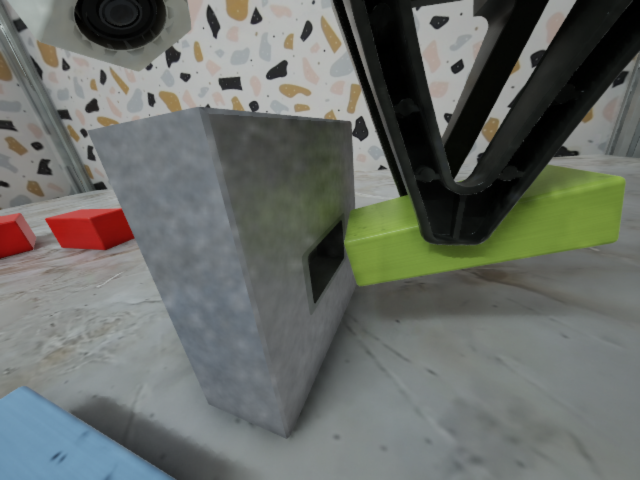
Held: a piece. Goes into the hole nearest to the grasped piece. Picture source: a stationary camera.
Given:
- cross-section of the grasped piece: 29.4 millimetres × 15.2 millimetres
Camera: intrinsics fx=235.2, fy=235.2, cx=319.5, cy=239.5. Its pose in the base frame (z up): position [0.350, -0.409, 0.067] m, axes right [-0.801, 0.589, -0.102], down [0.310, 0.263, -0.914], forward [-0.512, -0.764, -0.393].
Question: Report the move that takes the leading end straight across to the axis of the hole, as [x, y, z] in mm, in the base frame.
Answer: [4.2, 2.6, -2.9]
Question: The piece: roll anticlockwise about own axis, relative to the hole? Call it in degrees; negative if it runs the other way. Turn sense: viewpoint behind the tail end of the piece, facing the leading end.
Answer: 1.5
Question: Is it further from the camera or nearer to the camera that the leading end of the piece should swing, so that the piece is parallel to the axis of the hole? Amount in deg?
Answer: further, 5.0 degrees
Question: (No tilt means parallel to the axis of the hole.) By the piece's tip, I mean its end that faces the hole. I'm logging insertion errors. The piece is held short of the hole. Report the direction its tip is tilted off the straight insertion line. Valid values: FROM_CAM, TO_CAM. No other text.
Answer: TO_CAM
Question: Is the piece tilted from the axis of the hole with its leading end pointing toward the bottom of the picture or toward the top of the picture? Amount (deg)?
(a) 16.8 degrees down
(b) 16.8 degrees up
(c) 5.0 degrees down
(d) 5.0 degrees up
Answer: a
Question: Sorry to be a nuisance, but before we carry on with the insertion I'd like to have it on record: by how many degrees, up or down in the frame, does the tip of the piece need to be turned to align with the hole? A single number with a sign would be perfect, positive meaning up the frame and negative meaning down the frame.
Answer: +16.8°
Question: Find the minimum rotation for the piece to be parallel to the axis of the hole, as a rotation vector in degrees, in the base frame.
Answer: [-11, -7, -12]
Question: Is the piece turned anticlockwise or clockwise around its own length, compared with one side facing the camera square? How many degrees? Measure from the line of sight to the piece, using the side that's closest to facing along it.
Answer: anticlockwise, 23.5 degrees
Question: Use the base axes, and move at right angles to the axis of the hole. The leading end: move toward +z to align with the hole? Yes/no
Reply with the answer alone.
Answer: no
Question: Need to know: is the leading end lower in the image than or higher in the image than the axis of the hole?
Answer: higher
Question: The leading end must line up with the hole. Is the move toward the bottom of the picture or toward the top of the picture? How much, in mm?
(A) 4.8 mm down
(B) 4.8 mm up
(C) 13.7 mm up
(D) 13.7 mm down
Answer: A
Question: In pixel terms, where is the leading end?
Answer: (352, 243)
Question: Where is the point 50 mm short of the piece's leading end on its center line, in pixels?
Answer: (532, 203)
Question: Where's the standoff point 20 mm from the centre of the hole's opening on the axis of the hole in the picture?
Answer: (393, 262)
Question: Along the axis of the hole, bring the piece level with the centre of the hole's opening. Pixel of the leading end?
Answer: (334, 242)
